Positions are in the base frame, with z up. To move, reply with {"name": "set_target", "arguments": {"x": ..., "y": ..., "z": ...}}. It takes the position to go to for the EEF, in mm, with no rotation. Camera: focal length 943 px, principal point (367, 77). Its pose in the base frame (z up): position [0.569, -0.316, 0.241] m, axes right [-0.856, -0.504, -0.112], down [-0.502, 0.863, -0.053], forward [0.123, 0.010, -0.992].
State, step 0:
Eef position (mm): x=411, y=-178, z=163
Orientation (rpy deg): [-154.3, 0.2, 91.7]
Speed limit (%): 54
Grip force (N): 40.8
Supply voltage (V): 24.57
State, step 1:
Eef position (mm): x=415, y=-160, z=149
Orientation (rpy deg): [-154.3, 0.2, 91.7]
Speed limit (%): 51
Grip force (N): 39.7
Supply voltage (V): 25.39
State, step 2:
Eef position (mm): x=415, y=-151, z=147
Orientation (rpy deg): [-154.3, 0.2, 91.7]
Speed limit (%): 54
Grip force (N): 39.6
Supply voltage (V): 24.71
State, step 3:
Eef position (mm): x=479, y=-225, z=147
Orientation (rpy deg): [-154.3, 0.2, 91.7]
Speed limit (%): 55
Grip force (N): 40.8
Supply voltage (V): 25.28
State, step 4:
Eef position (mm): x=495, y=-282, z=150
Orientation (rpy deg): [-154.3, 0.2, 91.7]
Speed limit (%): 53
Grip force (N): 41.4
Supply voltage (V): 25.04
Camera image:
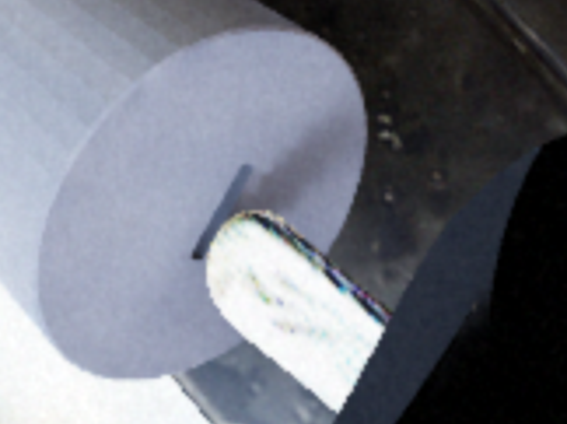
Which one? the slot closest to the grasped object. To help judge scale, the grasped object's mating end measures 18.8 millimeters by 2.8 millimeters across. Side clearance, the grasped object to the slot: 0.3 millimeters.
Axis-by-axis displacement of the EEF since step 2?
x=80, y=-131, z=3
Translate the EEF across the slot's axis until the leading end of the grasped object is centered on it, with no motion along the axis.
{"name": "set_target", "arguments": {"x": 496, "y": -286, "z": 151}}
